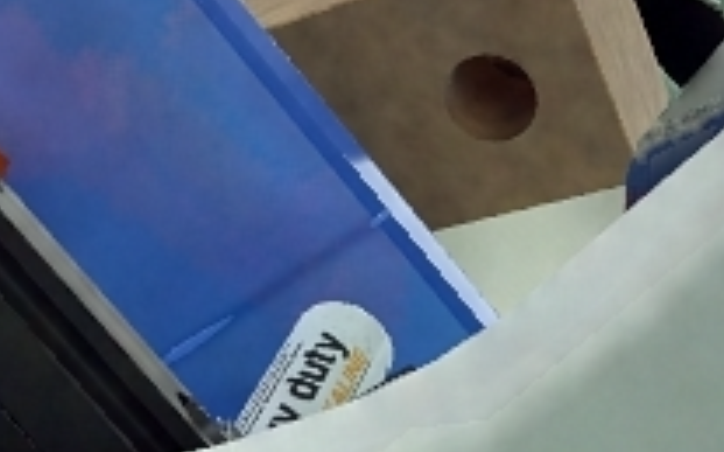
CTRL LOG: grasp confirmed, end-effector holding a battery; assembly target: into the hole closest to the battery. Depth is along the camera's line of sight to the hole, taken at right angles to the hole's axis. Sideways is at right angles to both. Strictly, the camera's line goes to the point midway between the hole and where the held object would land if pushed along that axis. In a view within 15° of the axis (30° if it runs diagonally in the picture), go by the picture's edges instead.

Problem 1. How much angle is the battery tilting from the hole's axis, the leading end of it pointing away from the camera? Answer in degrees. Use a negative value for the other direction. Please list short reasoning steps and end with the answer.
Leading end at (346, 341)
10 mm back along its center line: (321, 386)
If it were straight, that would be at (322, 382)
The difference has a component of 3.5 px away from the camera
At about 5.82 px/mm, that's 3.5 / 5.82 = 0.6 mm
Its rear end leans asin(0.6 / 10) = 3° that way, so its leading end points towards the camera
Answer: -3
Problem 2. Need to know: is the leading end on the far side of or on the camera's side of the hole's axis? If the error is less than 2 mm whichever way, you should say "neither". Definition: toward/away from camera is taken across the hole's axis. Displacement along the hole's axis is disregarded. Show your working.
Leading end at (346, 341), hole at (489, 98)
Gap along the axis ≈ 70.2 mm
Pushed straight in, it lands at (467, 133)
Its miss has a component of 41.1 px away from the camera
Scale that way ≈ 4.94 px/mm
Offset = 41.1 / 4.94 = 8.3 mm
Answer: far side
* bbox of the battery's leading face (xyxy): [298, 299, 394, 383]
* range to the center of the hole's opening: 24.1 cm
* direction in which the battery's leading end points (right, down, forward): [0.37, -0.47, 0.80]
